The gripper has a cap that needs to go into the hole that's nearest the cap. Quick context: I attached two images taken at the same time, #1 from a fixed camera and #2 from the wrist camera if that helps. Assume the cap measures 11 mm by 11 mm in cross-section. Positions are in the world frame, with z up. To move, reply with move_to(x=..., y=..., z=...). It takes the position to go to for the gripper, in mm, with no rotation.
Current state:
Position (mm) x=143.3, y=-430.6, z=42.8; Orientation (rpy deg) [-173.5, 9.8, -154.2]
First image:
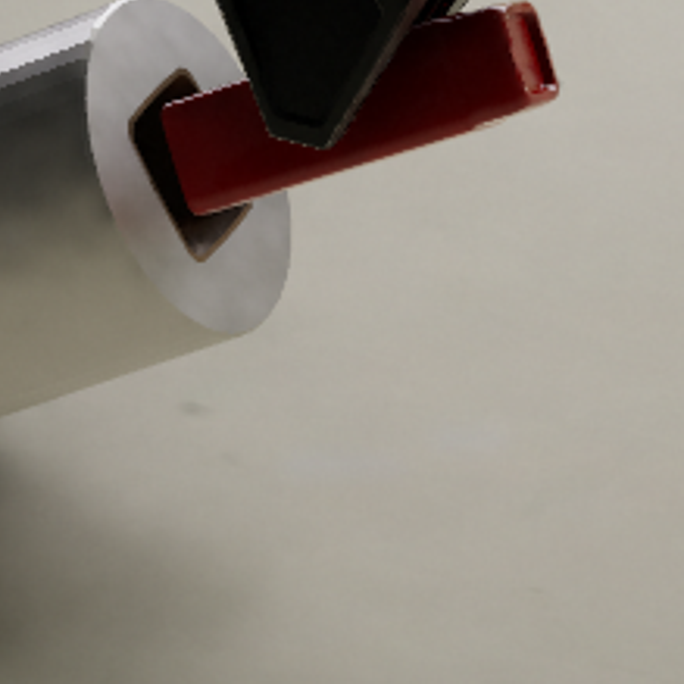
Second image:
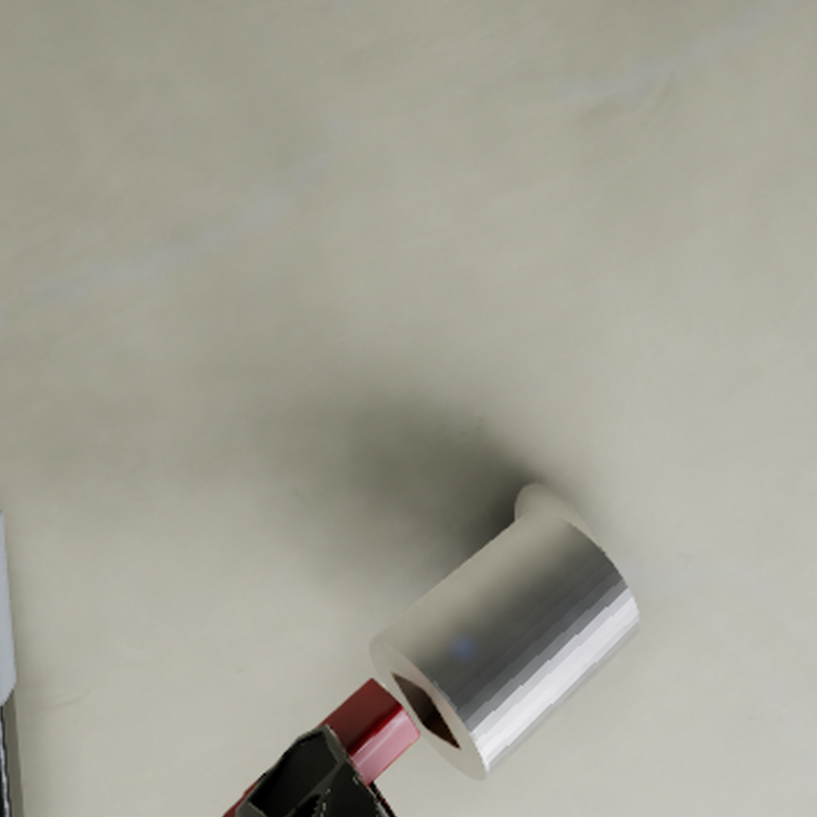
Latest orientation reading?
[-173.5, 9.8, -154.2]
